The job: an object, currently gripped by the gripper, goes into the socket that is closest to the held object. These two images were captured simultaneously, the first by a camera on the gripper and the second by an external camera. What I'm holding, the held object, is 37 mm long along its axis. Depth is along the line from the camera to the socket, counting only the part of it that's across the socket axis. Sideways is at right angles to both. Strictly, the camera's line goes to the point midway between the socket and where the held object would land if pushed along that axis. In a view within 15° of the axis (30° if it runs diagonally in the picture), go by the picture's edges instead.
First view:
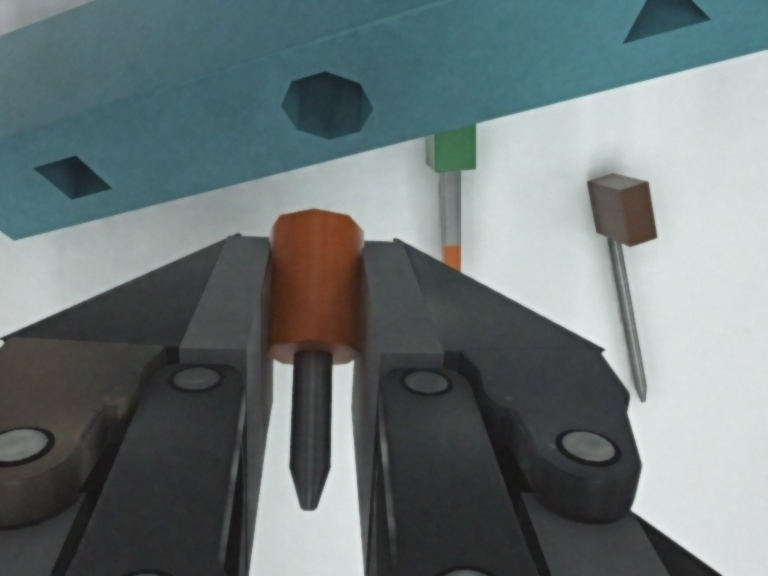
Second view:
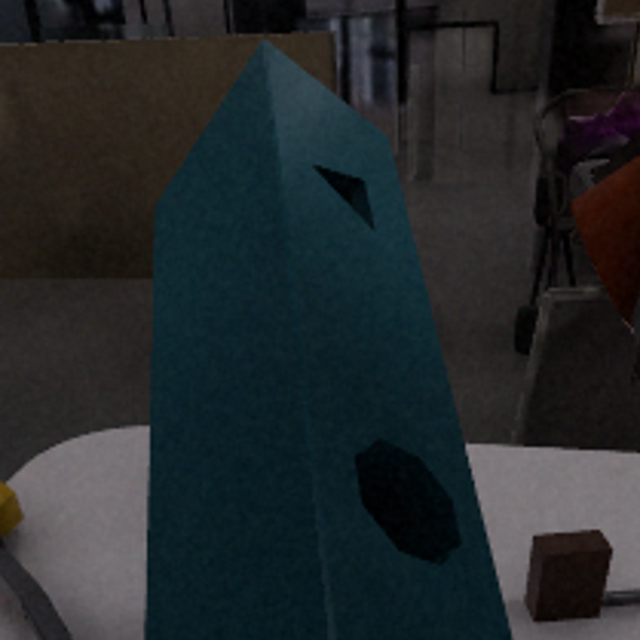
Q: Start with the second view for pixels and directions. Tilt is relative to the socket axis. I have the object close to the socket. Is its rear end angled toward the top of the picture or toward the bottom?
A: Bottom
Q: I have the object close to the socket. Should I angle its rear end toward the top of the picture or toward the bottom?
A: Top
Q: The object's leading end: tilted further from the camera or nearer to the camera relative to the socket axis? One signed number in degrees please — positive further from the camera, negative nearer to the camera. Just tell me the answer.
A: -5
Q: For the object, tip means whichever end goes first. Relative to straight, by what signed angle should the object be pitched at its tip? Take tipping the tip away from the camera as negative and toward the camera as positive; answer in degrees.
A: -5°
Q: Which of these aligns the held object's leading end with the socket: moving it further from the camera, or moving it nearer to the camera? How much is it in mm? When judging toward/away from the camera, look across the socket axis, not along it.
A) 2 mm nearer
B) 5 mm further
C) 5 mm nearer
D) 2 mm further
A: D
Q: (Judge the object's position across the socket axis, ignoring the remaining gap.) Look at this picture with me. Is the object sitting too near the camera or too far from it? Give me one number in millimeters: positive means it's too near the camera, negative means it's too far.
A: +2 mm
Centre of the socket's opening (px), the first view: (327, 107)
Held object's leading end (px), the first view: (316, 229)
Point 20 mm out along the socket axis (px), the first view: (319, 203)
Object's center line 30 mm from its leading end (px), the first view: (310, 450)
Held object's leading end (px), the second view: (609, 273)
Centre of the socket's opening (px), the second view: (409, 500)
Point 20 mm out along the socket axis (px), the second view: (565, 384)
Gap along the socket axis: 29 mm
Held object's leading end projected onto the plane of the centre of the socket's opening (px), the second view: (372, 467)
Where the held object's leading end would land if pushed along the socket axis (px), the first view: (328, 82)
